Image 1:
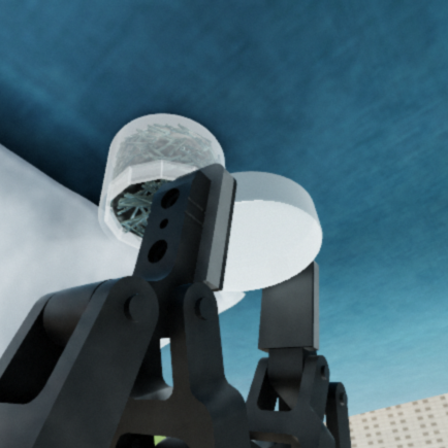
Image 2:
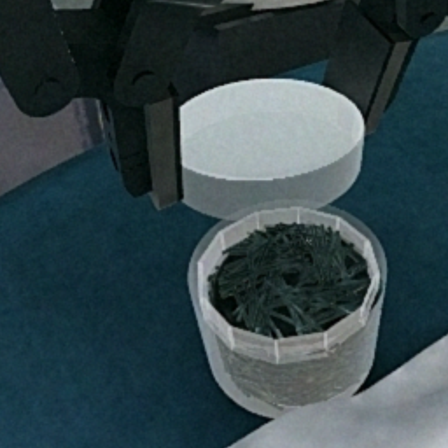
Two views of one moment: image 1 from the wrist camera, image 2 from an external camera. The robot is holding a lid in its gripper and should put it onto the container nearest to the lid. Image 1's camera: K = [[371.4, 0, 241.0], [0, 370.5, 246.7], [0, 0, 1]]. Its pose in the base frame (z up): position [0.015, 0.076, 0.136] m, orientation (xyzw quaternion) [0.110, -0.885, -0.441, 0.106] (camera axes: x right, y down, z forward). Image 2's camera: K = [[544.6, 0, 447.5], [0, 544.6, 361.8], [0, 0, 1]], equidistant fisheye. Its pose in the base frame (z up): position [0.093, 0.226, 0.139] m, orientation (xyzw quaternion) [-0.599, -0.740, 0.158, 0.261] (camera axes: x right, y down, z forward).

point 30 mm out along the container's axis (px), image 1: [163, 284]
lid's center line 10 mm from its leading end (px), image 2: [263, 127]
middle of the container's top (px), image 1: [166, 220]

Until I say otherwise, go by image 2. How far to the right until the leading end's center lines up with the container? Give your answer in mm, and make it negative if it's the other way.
5.1
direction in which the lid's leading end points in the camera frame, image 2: [-0.19, 0.57, 0.80]
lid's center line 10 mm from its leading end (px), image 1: [245, 248]

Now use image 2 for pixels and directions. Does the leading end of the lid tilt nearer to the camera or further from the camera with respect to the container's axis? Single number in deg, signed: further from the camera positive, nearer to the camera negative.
-1
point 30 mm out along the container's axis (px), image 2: [285, 173]
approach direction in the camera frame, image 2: [-0.20, 0.55, 0.81]
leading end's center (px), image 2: [264, 158]

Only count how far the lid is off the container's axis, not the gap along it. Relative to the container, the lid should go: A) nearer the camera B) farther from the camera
A
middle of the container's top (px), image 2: [287, 267]
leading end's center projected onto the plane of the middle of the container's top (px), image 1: [239, 201]
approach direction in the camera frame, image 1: [-0.09, -0.80, 0.59]
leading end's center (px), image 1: [242, 227]
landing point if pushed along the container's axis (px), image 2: [265, 194]
